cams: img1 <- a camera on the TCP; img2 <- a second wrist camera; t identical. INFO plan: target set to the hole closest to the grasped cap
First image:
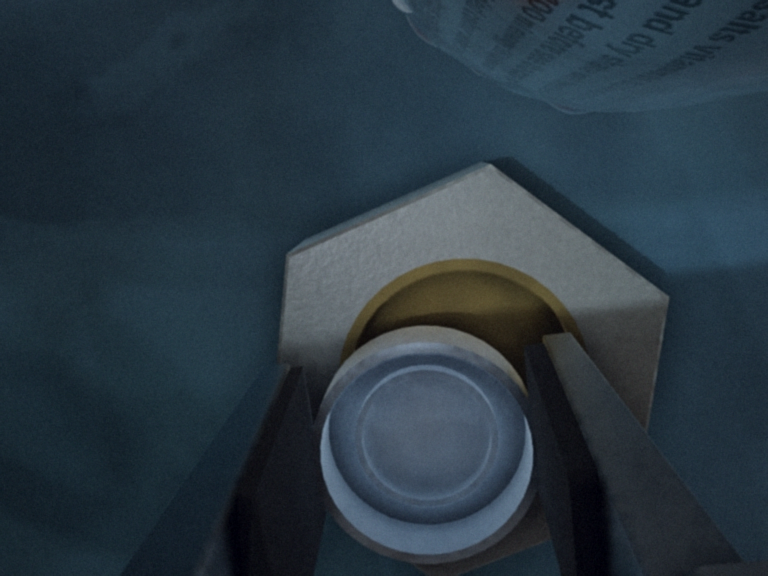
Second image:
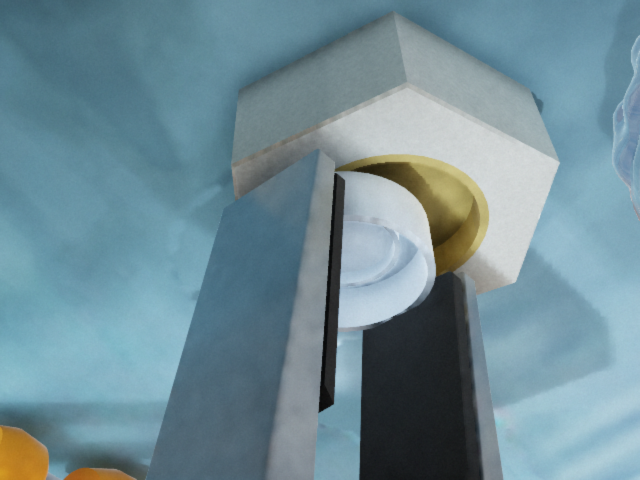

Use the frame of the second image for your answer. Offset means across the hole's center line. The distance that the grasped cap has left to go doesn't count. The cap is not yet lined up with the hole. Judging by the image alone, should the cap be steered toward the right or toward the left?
Toward the right
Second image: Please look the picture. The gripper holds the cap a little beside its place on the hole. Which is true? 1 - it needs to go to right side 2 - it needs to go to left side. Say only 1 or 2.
1
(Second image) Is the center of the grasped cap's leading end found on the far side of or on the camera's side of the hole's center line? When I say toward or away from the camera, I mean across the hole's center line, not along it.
Camera's side
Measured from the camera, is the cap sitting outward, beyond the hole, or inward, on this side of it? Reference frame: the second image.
Inward
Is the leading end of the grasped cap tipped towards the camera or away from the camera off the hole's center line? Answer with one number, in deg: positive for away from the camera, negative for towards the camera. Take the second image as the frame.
0.4
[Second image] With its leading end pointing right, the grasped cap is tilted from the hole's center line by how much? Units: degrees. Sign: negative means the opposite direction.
1.1
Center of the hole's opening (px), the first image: [463, 383]
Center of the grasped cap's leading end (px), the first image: [426, 428]
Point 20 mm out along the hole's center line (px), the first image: [470, 423]
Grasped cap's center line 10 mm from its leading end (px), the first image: [426, 450]
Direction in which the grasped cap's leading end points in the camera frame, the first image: [0.06, -0.17, 0.98]
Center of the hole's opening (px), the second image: [388, 231]
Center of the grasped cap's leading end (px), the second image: [342, 232]
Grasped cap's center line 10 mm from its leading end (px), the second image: [343, 270]
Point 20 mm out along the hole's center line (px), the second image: [398, 311]
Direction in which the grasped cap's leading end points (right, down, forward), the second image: [-0.01, -0.73, 0.68]
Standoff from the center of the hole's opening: 0.7 mm
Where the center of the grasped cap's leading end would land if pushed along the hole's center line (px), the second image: [342, 229]
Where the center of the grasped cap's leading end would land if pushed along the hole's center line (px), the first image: [426, 426]
